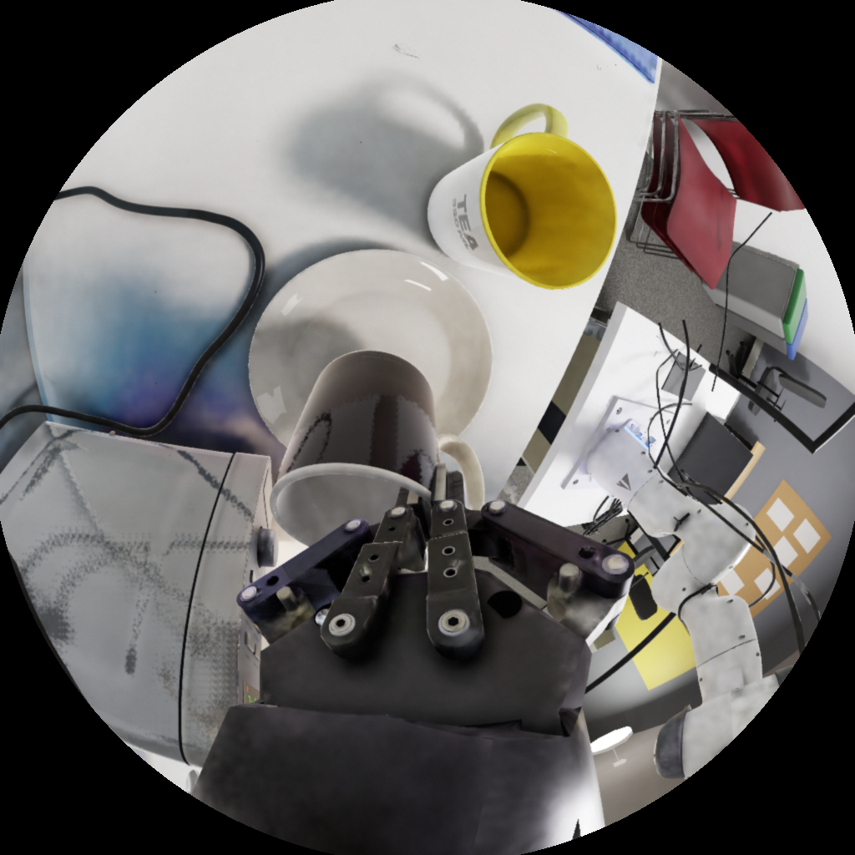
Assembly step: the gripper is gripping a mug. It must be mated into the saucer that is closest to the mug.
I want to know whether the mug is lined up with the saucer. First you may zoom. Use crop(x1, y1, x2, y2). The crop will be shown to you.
crop(70, 200, 560, 690)
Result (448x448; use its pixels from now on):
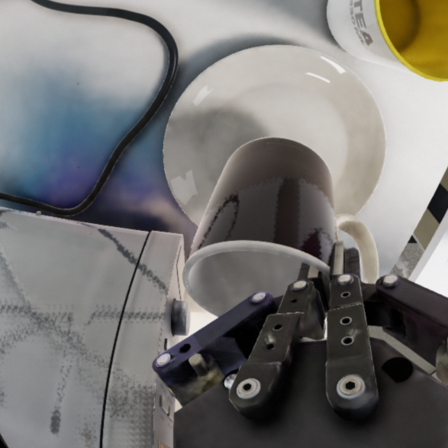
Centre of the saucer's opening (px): (277, 165)
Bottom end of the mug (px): (277, 183)
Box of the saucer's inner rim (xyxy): [166, 48, 383, 249]
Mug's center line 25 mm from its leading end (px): (273, 204)
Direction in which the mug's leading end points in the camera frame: [-0.03, -0.66, 0.75]
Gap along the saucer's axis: 11.9 mm
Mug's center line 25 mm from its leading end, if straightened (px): (280, 201)
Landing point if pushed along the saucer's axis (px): (276, 176)

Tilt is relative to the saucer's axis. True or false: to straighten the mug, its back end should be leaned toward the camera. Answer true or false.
true

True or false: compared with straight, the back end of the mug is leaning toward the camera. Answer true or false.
false

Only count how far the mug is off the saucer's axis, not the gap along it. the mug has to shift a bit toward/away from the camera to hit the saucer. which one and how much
toward, 10.2 mm

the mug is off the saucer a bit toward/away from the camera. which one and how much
away, 10.2 mm

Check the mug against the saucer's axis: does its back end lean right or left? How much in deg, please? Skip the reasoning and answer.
12 deg left

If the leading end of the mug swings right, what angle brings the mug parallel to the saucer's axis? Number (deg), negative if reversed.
-12

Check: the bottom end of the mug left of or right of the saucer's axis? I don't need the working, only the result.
Left

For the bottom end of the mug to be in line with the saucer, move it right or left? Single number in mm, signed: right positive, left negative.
2.8
